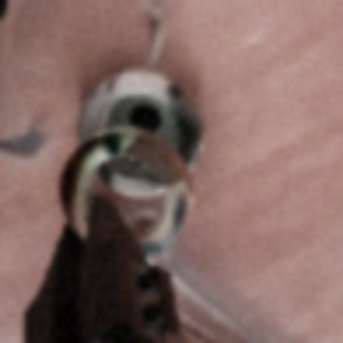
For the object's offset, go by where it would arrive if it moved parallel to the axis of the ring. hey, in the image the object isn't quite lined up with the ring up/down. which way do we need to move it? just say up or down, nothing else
up
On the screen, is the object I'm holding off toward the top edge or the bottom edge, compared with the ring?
bottom
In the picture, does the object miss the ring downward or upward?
It misses downward in the picture.
